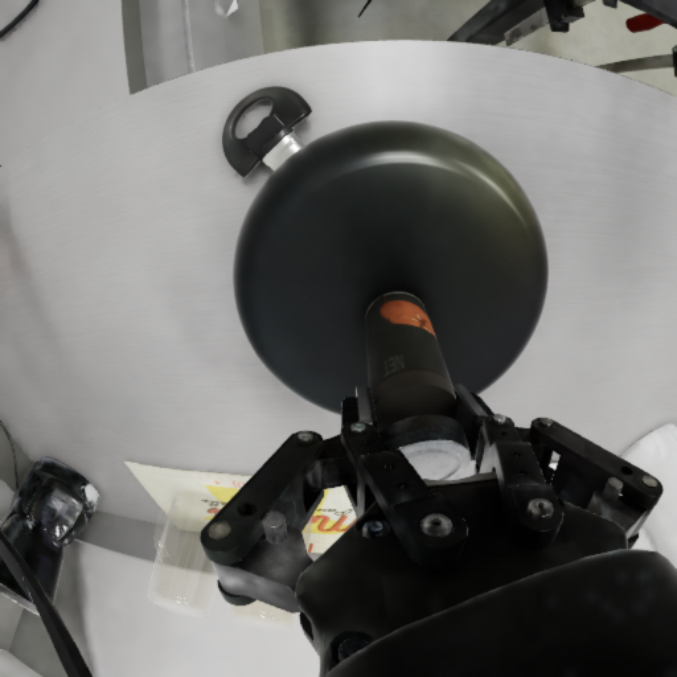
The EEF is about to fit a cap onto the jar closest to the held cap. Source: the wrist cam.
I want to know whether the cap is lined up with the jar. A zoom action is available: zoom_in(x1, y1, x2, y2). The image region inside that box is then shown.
zoom_in(320, 310, 510, 500)
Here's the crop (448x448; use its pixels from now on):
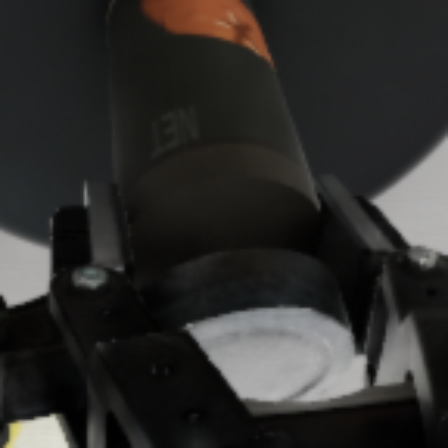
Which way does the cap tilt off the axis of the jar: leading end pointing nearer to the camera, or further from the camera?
Nearer
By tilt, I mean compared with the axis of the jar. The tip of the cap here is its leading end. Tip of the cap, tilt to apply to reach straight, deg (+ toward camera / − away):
-7°
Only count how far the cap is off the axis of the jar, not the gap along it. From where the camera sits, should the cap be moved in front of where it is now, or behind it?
in front
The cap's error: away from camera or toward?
Away from the camera.
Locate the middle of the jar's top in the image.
x=224, y=257
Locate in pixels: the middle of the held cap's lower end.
x=230, y=316
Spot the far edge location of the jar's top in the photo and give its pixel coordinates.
x=236, y=322
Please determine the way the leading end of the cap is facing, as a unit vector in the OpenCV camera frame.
[-0.02, -0.64, 0.77]
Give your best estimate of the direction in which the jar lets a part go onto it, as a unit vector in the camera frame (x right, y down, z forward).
[0.03, -0.55, 0.84]
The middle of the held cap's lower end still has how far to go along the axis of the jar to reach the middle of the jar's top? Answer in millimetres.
12 mm
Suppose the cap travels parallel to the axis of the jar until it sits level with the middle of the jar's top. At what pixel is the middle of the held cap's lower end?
x=222, y=270
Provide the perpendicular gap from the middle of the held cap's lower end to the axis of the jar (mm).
3 mm
